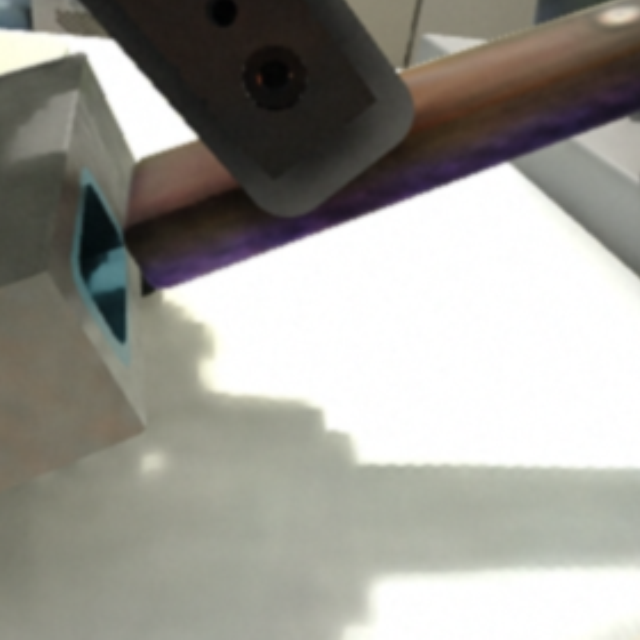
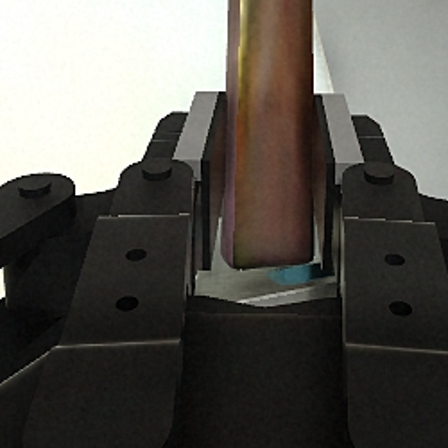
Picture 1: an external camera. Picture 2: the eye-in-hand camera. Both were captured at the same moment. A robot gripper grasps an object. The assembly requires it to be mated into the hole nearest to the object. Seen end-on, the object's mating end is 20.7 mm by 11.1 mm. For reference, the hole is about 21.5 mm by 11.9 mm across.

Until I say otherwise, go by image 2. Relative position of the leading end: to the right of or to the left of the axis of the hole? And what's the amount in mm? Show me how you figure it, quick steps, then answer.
Leading end at (267, 263), hole at (326, 268)
Gap along the axis ≈ 2.3 mm
Pushed straight in, it lands at (268, 274)
Its miss has a component of 58.4 px to the left
Scale that way ≈ 4.4 px/mm
Offset = 58.4 / 4.4 = 13.3 mm
Answer: 13.3 mm left
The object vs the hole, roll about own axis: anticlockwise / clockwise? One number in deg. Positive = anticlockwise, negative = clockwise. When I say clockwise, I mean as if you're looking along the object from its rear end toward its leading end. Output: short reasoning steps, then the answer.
Across its leading end, its midline runs from (225, 267) to (307, 260)
Matched to the hole, that would run from (224, 266) to (308, 260)
So it's rolled about 2° anticlockwise
Answer: 2
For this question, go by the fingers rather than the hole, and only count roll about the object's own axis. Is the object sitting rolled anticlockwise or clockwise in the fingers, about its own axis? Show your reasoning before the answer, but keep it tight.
Across its leading end, its midline runs from (225, 267) to (307, 260)
Square in the fingers, that would run from (223, 263) to (311, 264)
So it's rolled about 20° anticlockwise
Answer: anticlockwise
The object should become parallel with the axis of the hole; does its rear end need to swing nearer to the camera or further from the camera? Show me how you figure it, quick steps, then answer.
If it were straight, the object would be seen about 76° from end-on
It's seen about 74° from end-on
Its rear end leans 76 - 74 = 2° nearer to the camera, so its leading end points further from the camera
Answer: further
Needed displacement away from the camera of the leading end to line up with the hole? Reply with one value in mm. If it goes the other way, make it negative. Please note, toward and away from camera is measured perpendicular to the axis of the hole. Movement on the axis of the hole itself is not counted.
-0.2
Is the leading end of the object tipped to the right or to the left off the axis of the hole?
left
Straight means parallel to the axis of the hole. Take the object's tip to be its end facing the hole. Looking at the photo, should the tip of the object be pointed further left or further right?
It should be pointed further right.
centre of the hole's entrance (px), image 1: (105, 258)
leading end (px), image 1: (137, 225)
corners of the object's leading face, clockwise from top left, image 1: (125, 159), (156, 213), (151, 299), (113, 241)
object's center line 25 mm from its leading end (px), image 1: (309, 164)
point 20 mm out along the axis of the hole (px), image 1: (269, 200)
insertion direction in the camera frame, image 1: [-0.92, 0.33, -0.20]
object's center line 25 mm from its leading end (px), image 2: (269, 152)
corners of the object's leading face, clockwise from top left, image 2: (219, 261), (299, 254), (316, 266), (231, 273)
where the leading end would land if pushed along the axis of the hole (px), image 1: (120, 231)
